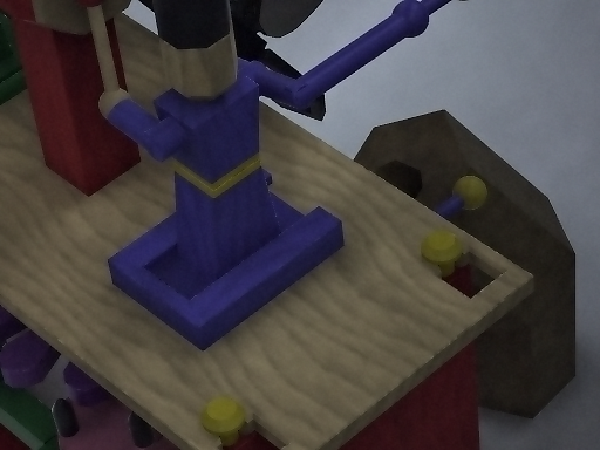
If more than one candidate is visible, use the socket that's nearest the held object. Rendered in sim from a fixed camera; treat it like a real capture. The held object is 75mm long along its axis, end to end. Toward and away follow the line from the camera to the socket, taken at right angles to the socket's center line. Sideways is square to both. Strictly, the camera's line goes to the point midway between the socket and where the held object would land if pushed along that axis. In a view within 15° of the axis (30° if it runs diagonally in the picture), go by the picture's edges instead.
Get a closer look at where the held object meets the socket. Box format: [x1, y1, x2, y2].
[150, 0, 480, 330]
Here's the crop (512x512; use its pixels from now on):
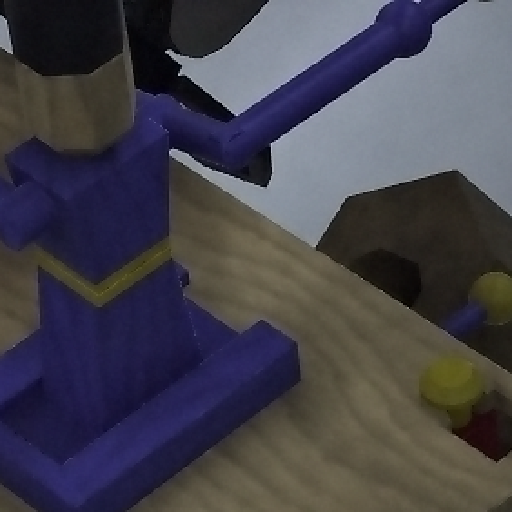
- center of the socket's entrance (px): (382, 283)
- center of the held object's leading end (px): (268, 180)
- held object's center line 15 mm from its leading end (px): (202, 127)
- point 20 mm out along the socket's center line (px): (307, 223)
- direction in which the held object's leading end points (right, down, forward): [0.69, 0.51, 0.51]
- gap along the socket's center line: 26.4 mm
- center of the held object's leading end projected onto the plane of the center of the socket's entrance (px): (368, 260)
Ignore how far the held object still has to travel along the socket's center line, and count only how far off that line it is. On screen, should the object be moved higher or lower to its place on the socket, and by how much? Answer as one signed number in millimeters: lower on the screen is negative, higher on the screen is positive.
-1.5 mm
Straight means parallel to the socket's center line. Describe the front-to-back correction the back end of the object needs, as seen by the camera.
Leaning toward the camera
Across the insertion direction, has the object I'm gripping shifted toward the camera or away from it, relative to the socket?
It has shifted away from the camera.
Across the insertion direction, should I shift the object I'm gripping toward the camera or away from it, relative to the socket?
I should shift it toward the camera.
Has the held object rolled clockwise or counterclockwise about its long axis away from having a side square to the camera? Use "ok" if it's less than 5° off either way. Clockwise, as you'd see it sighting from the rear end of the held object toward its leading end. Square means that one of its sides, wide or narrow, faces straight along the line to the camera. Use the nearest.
counterclockwise
